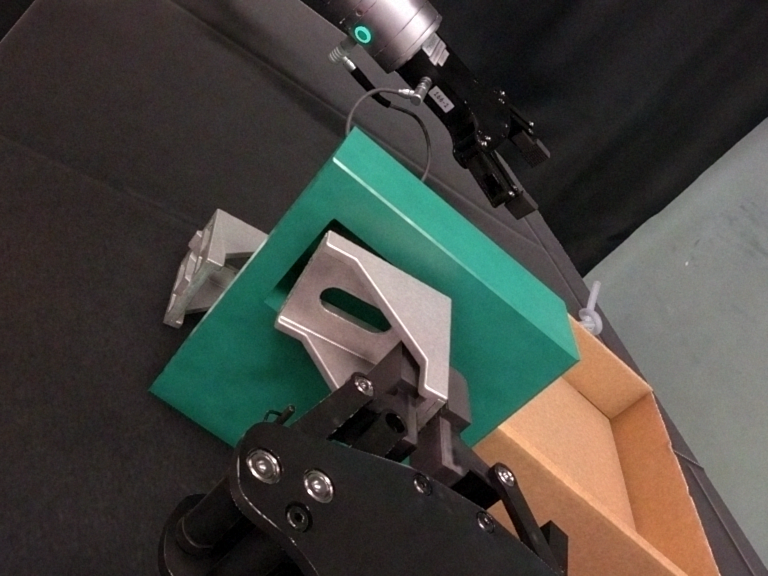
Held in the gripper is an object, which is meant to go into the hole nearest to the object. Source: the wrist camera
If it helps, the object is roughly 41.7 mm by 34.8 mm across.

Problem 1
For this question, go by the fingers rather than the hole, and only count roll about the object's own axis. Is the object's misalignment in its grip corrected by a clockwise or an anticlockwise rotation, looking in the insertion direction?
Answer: Clockwise

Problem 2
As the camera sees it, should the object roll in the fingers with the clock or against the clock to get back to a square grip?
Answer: with the clock

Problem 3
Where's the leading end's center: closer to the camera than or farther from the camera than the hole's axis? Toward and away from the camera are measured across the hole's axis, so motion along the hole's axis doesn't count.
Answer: Closer

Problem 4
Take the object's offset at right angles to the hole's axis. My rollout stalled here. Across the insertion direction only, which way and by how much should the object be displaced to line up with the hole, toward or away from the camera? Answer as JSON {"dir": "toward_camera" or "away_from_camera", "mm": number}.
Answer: {"dir": "away_from_camera", "mm": 4.0}

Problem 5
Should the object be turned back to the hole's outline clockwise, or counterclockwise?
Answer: clockwise

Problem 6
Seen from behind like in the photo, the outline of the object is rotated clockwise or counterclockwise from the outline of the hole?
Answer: counterclockwise

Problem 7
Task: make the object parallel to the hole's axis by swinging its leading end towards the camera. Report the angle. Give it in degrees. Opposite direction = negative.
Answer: -9

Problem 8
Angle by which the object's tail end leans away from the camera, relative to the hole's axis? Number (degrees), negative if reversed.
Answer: 9

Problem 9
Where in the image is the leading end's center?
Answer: (365, 301)

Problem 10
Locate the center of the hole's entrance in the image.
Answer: (354, 304)

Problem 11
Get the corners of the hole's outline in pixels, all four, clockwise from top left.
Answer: (333, 216), (448, 308), (372, 382), (262, 300)

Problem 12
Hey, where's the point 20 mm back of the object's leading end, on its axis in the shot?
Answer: (354, 347)

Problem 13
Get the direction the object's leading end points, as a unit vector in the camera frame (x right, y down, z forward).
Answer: [0.12, -0.59, 0.80]

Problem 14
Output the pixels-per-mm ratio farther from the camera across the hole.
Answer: 2.9

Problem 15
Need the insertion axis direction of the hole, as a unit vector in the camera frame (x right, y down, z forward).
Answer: [0.11, -0.45, 0.88]

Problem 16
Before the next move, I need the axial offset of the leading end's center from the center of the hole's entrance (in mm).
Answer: 3.2

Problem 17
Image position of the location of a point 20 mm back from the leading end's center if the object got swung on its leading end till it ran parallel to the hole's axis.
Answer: (354, 337)

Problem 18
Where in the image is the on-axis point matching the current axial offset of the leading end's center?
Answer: (352, 310)

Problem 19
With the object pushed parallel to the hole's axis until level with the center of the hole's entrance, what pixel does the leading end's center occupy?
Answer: (367, 296)

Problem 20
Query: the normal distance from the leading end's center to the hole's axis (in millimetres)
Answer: 5.0
